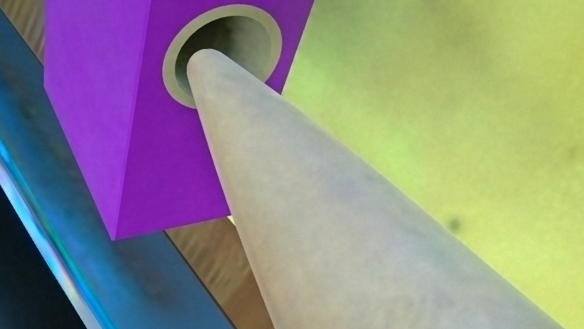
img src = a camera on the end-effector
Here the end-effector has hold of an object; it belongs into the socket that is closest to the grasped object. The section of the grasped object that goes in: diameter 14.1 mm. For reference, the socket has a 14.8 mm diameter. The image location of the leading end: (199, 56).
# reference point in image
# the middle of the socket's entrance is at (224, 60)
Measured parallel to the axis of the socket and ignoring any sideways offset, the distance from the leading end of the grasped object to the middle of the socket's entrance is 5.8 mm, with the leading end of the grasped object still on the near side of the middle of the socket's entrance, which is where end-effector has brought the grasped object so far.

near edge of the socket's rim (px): (202, 25)
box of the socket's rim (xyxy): [175, 15, 271, 100]
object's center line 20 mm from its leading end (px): (281, 176)
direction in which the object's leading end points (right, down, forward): [-0.55, -0.76, 0.33]
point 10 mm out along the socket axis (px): (255, 106)
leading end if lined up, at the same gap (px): (242, 86)
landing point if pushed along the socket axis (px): (181, 28)
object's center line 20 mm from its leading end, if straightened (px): (271, 169)
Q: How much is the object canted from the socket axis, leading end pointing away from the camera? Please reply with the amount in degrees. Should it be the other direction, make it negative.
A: -7
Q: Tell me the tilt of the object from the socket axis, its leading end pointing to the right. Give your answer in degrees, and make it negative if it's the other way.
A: -1
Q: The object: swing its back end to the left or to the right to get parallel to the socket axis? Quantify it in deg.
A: 1° left
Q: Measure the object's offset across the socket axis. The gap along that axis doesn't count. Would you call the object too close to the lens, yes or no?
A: Yes
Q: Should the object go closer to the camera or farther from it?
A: Farther
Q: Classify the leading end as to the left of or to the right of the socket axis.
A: left
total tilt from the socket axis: 8°
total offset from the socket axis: 9.3 mm
